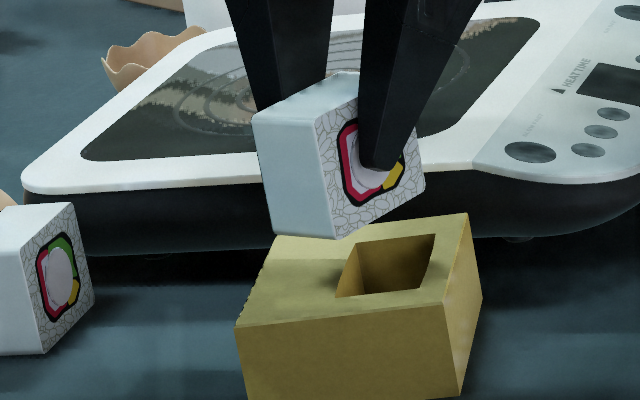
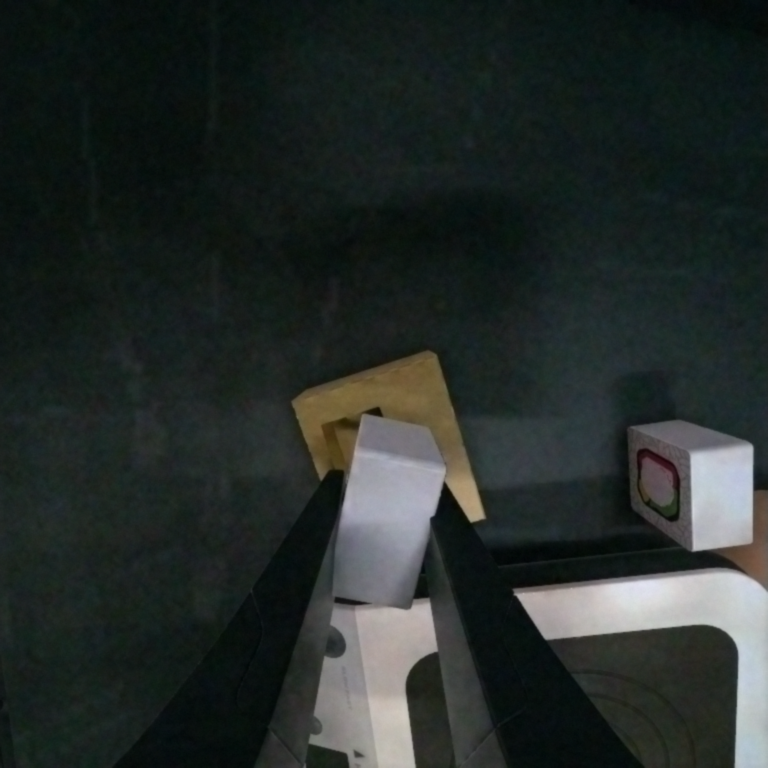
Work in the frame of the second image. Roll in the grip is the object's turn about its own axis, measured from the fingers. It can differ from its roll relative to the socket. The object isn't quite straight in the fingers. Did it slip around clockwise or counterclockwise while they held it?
It slipped around clockwise, 12 degrees.
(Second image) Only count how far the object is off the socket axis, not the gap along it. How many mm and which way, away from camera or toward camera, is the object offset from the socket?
3.1 mm toward the camera.
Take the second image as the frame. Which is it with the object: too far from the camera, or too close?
Too close to the camera, 3.1 mm.
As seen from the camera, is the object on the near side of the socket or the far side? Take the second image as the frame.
near
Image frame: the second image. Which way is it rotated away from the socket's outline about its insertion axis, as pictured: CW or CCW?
CW
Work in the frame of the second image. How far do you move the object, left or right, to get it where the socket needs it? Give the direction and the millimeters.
5.3 mm left
